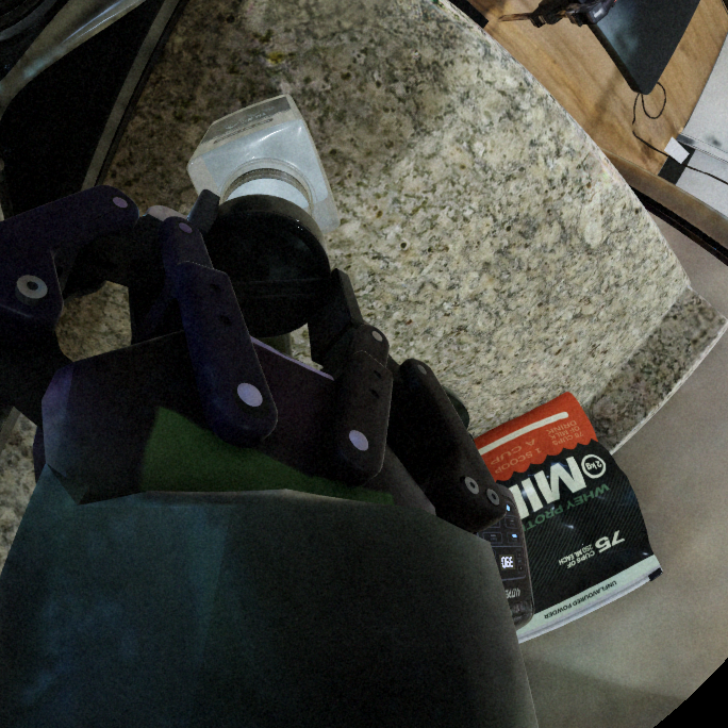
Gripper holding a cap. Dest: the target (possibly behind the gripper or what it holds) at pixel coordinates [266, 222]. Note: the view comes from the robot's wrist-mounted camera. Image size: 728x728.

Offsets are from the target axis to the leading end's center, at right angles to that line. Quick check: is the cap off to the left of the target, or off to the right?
It's off to the left.

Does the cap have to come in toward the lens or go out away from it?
out

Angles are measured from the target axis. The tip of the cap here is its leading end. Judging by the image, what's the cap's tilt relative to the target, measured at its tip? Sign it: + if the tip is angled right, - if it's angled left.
3°
